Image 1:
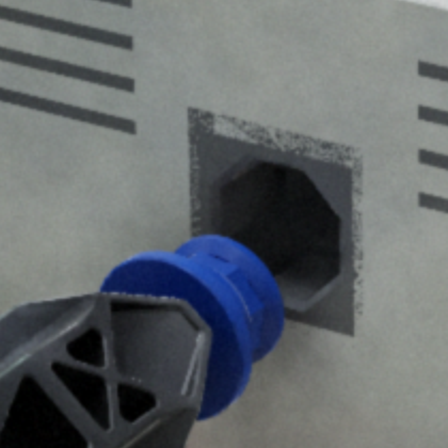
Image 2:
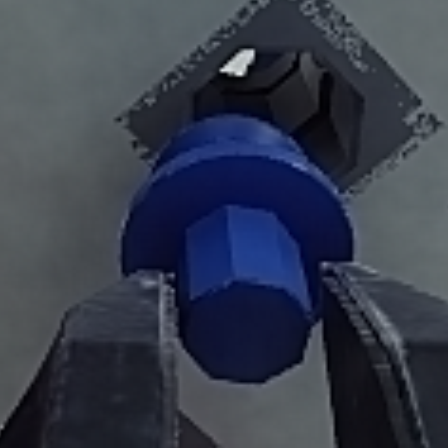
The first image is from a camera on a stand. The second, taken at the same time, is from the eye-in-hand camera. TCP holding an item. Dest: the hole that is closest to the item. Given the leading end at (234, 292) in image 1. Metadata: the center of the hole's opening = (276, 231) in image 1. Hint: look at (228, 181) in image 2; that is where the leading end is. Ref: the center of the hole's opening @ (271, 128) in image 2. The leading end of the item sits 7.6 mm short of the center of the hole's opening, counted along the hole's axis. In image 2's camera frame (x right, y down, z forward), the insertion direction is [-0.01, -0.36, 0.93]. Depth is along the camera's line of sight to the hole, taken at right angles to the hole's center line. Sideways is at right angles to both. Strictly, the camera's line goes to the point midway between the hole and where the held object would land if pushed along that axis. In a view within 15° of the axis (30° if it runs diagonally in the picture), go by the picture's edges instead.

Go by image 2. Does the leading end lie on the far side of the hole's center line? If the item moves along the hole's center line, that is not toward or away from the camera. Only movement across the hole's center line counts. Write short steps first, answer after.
Image 2: leading end at (228, 181), hole at (271, 128)
Image 1: leading end at (234, 292), hole at (276, 231)
Let g be the gap along the axis, d the offset away from image 2's camera, and s the offset to the right in image 2
s ≈ -6.1 mm
In image 2 it looks 4.4 mm out along the axis: 0.42 g + 0.91 d + 0.05 s = 4.4
In image 1 it looks 8.8 mm out along the axis: 0.66 g - 0.27 d - 0.7 s = 8.8
Solving: g = 7.6 mm, d = 1.7 mm
Final answer: Yes
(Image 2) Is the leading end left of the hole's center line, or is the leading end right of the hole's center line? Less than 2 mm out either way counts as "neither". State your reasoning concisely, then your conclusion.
Leading end at (228, 181), hole at (271, 128)
Gap along the axis ≈ 7.6 mm
Pushed straight in, it lands at (223, 152)
Its miss has a component of 52.5 px left
Scale that way ≈ 8.58 px/mm
Offset = 52.5 / 8.58 = 6.1 mm
Final answer: Left
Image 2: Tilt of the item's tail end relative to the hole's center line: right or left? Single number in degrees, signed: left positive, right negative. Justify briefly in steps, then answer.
Leading end at (228, 181)
20 mm back along its center line: (240, 282)
If it were straight, that would be at (244, 277)
The difference has a component of 4.7 px left
At about 10.68 px/mm, that's 4.7 / 10.68 = 0.4 mm
Its tail end leans asin(0.4 / 20) = 1° that way, so its leading end points right
Final answer: 1
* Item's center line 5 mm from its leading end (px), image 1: (213, 308)
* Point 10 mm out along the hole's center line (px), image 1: (233, 259)
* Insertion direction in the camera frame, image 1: [0.60, -0.36, 0.72]
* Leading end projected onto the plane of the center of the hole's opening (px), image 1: (267, 272)
